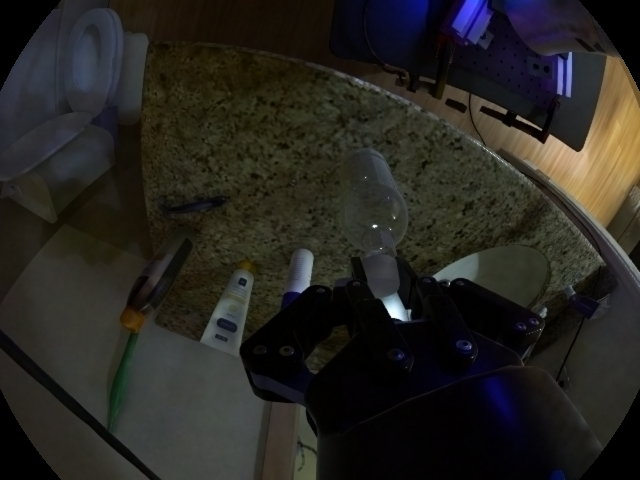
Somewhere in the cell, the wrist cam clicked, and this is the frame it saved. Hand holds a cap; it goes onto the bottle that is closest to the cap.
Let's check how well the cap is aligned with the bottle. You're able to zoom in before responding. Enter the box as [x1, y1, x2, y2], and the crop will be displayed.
[330, 220, 430, 320]
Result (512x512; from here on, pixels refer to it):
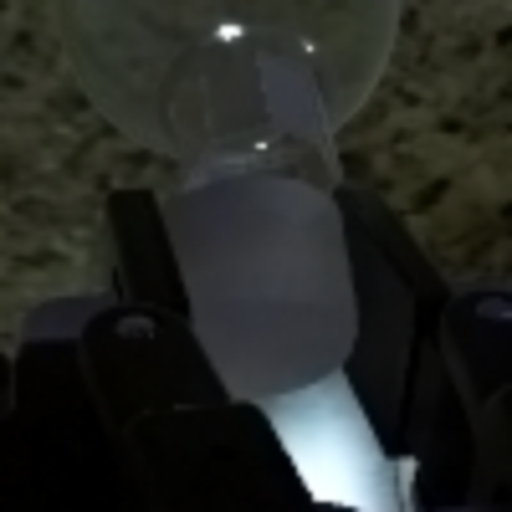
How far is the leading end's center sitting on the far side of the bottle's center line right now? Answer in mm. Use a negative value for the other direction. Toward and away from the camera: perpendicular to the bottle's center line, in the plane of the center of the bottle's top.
3.9
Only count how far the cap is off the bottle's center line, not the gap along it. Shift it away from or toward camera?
Toward
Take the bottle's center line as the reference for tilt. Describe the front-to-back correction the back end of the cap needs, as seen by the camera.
Leaning toward the camera
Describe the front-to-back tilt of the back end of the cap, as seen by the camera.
Leaning away from the camera
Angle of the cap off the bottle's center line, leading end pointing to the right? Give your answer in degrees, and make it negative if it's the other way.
1.1
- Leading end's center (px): (243, 236)
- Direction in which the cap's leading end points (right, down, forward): [0.03, -0.75, 0.66]
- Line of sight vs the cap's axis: 55.3°
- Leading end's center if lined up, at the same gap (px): (269, 212)
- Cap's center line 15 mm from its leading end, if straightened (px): (255, 319)
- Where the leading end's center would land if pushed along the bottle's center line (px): (238, 208)
